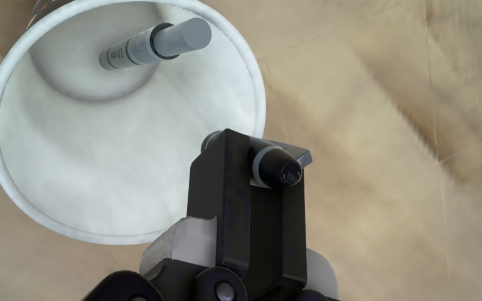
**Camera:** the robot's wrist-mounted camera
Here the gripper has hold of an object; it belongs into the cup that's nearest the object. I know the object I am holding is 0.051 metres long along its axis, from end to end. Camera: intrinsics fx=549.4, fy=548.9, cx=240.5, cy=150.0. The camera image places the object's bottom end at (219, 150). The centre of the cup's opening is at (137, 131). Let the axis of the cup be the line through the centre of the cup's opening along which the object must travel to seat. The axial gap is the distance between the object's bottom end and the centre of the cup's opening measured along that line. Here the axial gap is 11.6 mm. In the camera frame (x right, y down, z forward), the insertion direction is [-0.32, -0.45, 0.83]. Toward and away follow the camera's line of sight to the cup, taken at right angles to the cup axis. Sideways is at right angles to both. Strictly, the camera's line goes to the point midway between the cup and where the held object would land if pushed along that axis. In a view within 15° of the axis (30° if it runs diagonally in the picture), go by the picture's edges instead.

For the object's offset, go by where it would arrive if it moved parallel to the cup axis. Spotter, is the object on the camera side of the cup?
No
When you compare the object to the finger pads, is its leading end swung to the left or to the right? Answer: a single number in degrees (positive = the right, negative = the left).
2.4
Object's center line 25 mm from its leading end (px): (249, 159)
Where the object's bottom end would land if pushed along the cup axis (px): (209, 134)
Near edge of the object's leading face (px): (209, 133)
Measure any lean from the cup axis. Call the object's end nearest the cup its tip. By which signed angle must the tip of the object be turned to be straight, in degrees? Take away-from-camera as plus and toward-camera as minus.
-18.0°
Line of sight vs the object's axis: 20.3 degrees
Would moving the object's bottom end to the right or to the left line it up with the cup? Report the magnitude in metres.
0.0201 m left
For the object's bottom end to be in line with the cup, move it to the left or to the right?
Left
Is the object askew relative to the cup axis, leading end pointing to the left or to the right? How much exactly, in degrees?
10.9 degrees left
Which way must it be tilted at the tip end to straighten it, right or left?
right
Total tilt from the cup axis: 20.9 degrees
